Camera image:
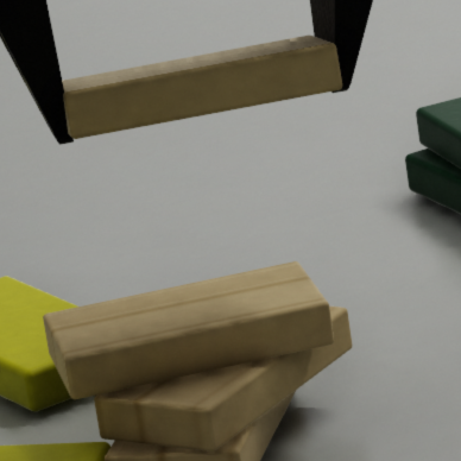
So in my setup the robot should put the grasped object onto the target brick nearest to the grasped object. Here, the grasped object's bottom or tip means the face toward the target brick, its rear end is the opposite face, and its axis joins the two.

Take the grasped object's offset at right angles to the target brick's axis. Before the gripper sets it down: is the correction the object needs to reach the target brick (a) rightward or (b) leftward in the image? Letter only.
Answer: b
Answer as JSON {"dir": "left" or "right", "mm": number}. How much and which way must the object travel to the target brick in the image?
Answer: {"dir": "left", "mm": 6.6}
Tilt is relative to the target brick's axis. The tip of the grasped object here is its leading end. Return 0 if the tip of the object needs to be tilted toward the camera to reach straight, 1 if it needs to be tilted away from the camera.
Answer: 1
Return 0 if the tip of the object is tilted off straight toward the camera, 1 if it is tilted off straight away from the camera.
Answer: 0
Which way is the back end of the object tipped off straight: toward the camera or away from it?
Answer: The back end is tipped away from the camera.
